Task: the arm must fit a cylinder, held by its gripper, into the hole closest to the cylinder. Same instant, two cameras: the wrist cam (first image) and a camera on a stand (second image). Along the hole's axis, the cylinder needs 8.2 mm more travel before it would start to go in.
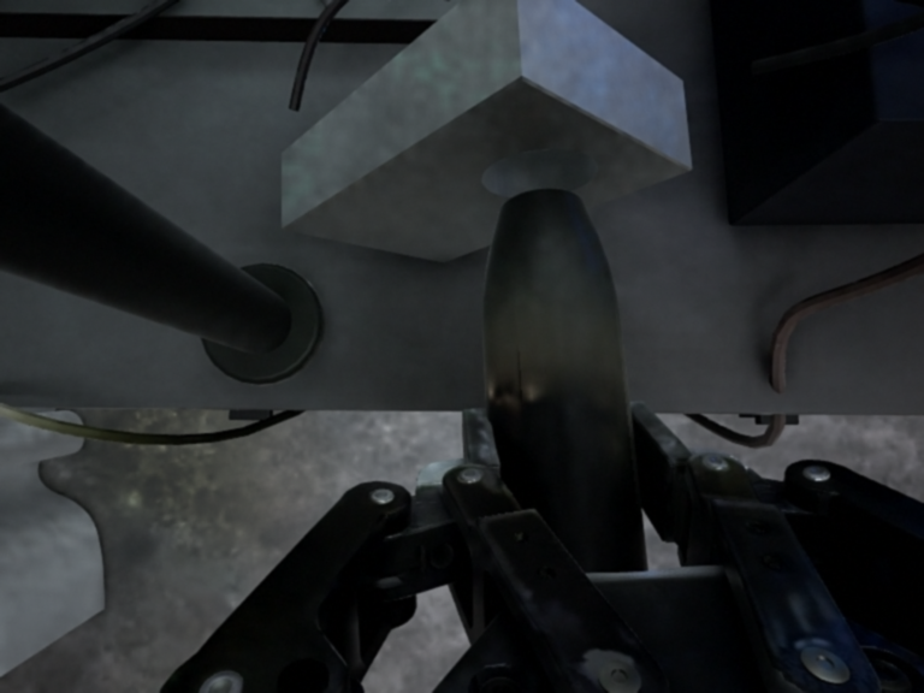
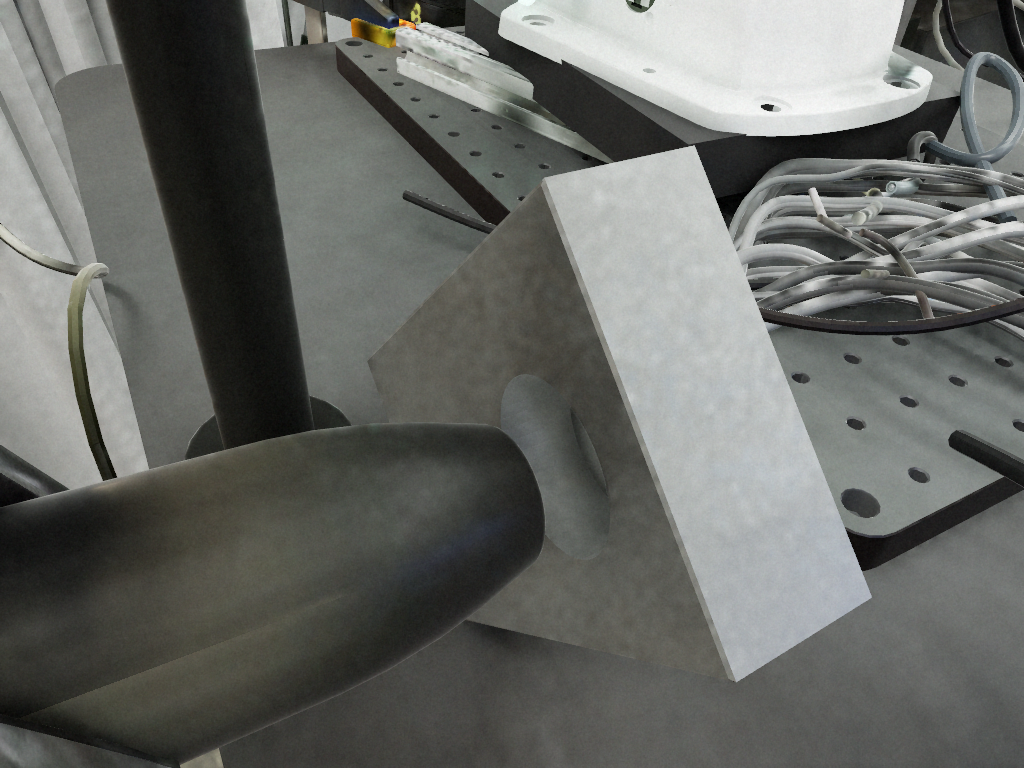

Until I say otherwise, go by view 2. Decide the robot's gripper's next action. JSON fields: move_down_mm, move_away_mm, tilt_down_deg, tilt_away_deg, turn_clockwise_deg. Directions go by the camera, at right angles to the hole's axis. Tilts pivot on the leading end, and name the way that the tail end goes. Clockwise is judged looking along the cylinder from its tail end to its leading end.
{"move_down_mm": -1.4, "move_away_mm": -1.5, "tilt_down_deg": 3, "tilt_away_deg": 4, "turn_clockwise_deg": 0}
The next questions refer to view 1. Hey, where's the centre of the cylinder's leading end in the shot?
(540, 205)
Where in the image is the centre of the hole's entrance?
(539, 176)
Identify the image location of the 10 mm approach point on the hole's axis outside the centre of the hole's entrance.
(541, 208)
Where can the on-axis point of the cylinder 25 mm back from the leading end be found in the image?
(547, 285)
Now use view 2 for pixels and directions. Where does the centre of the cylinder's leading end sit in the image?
(509, 492)
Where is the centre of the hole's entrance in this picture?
(550, 467)
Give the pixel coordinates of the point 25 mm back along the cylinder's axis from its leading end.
(374, 539)
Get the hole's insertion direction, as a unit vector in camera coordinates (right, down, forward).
[0.85, -0.29, 0.43]
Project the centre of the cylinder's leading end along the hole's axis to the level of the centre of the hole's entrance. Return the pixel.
(550, 476)
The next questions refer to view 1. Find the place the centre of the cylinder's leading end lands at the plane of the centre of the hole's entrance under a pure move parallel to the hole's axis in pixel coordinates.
(539, 179)
